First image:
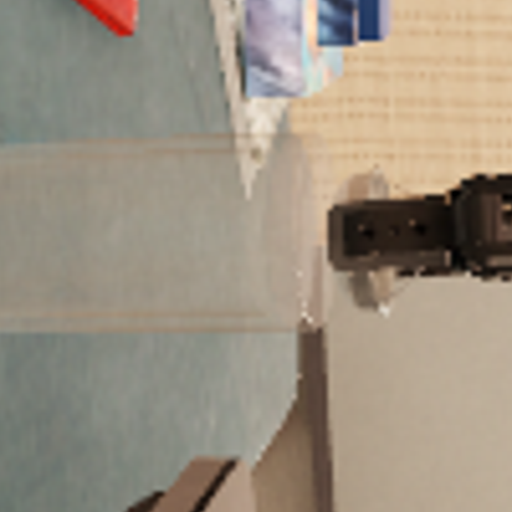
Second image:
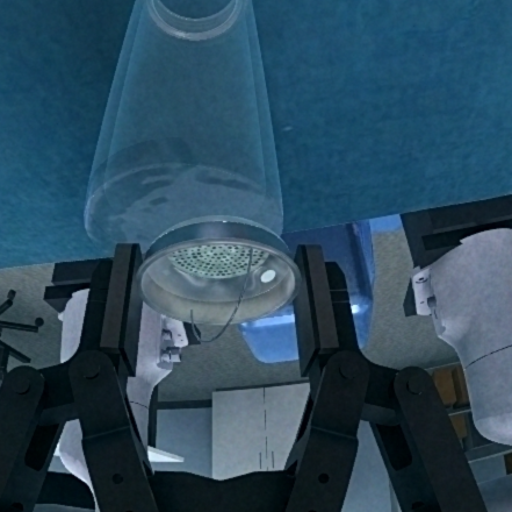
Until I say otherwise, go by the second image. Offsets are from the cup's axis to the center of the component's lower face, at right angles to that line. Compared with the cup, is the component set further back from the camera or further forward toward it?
Further back
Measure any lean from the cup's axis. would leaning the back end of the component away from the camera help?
yes
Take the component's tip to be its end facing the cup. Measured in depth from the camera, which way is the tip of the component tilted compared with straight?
Away from the camera
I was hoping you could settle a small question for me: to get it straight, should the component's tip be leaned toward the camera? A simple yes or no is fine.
Yes
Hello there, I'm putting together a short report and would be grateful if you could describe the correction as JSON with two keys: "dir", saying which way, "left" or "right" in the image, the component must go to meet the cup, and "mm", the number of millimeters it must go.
{"dir": "left", "mm": 11.6}
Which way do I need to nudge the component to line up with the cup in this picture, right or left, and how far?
Left, 11.6 mm
